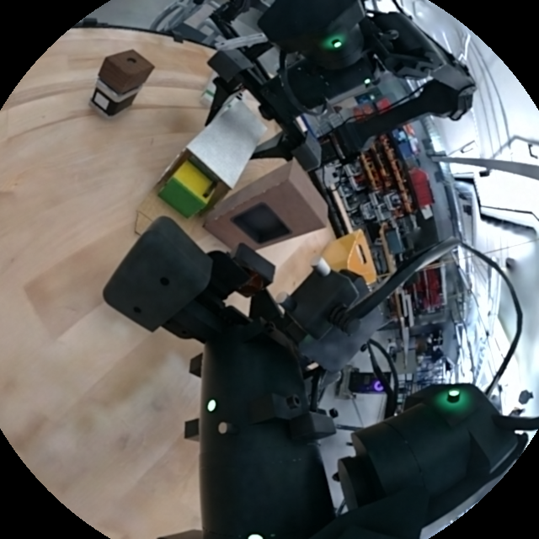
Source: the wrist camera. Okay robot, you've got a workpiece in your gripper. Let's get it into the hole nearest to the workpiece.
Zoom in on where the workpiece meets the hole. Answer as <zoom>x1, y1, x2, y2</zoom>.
<zoom>180, 130, 330, 280</zoom>
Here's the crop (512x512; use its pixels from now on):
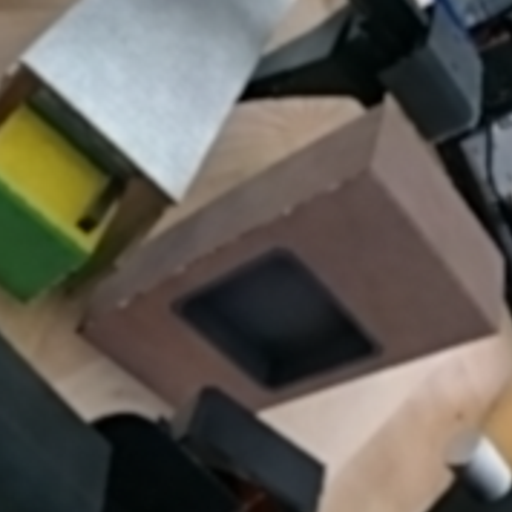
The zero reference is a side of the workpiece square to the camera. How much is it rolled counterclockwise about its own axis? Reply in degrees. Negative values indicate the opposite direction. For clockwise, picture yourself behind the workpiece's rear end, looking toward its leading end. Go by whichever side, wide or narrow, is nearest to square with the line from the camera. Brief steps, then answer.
Across its leading end, its midline runs from [166, 419] to [285, 499]
Square to the camera, that would run from [156, 437] to [299, 483]
So it's rolled about 24° clockwise
So: -24
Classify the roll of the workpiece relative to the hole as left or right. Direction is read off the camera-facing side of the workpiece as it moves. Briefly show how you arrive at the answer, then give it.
Across its leading end, its midline runs from [166, 419] to [285, 499]
Matched to the hole, that would run from [177, 411] to [274, 505]
So it's rolled about 13° left
So: left
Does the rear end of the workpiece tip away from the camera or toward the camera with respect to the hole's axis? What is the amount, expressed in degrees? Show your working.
If it were straight, the workpiece would be seen about 60° from end-on
It's seen about 48° from end-on
Its rear end leans 60 - 48 = 12° toward the camera, so its leading end points away from the camera
So: 12° toward
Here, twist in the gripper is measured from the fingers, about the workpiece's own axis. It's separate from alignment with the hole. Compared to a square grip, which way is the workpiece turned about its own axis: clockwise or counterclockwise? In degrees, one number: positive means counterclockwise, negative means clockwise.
10
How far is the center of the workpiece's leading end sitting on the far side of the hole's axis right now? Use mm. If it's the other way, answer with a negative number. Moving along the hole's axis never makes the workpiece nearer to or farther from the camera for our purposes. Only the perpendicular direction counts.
14.9
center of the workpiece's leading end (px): [228, 460]
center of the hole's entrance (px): [275, 328]
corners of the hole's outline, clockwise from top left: [173, 307], [283, 251], [379, 351], [269, 390]
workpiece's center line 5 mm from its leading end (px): [224, 473]
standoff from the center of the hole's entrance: 38.1 mm
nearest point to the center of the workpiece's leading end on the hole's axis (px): [243, 435]
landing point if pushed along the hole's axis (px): [259, 356]
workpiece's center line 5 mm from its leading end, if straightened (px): [223, 475]
